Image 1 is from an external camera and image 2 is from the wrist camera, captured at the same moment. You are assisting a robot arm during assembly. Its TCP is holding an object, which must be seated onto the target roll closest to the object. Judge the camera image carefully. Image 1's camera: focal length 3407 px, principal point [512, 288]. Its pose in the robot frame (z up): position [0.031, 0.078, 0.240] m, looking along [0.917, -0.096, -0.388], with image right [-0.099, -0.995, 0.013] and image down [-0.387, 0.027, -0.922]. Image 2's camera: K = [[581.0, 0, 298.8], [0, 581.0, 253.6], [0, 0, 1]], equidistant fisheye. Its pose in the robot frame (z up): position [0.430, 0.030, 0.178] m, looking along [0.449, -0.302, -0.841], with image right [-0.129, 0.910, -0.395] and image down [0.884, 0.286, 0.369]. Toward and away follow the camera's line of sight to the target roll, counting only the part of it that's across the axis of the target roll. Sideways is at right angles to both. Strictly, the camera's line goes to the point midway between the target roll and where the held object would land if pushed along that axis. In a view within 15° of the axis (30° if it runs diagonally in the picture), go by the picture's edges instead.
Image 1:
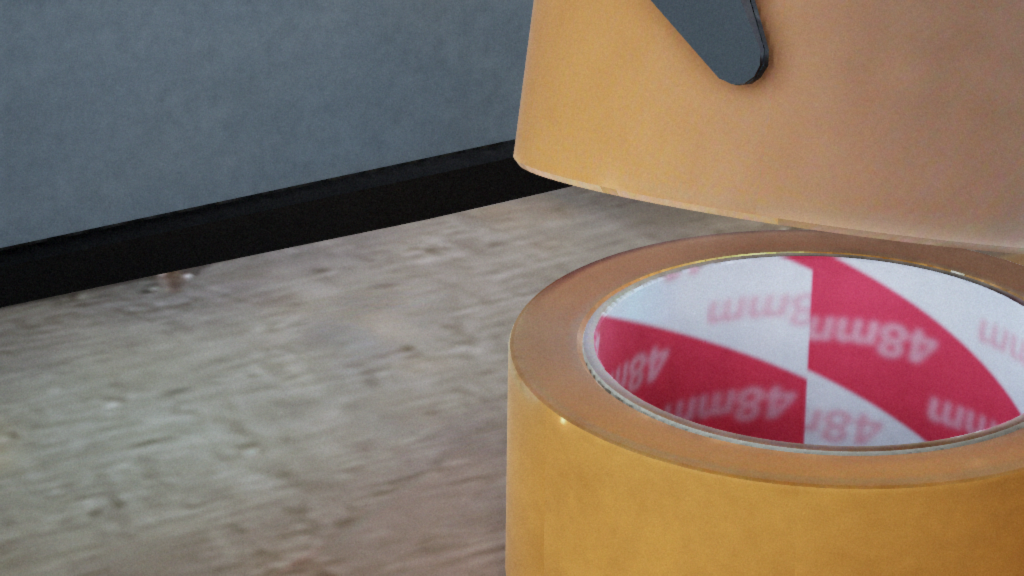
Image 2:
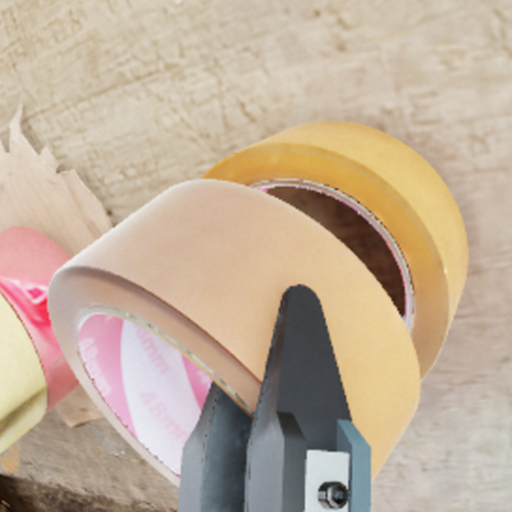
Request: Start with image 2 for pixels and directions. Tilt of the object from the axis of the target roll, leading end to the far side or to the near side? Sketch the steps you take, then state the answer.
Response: If it were straight, the object would be seen about 40° from end-on
It's seen about 58° from end-on
Its back end leans 58 - 40 = 18° to the far side, so its leading end points to the near side
Answer: Near side
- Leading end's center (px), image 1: [834, 204]
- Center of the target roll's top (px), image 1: [827, 344]
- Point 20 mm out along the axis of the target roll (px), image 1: [834, 230]
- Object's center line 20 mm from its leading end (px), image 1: [852, 81]
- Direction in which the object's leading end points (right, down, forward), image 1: [-0.13, 0.98, 0.12]
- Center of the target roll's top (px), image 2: [297, 293]
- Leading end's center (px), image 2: [266, 328]
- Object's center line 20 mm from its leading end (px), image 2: [226, 371]
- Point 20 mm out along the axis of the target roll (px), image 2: [272, 320]
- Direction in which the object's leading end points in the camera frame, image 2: [0.54, -0.54, 0.64]
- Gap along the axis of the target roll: 24.2 mm
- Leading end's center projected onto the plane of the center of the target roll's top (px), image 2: [297, 295]
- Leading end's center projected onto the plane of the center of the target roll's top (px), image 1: [827, 343]
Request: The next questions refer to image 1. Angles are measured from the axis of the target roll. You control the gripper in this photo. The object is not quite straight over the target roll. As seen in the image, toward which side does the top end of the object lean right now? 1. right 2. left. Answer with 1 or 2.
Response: 1
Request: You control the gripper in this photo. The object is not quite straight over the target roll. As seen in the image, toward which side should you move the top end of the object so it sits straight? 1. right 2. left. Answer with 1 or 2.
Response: 2
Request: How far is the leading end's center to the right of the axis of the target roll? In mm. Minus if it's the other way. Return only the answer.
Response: -0.1
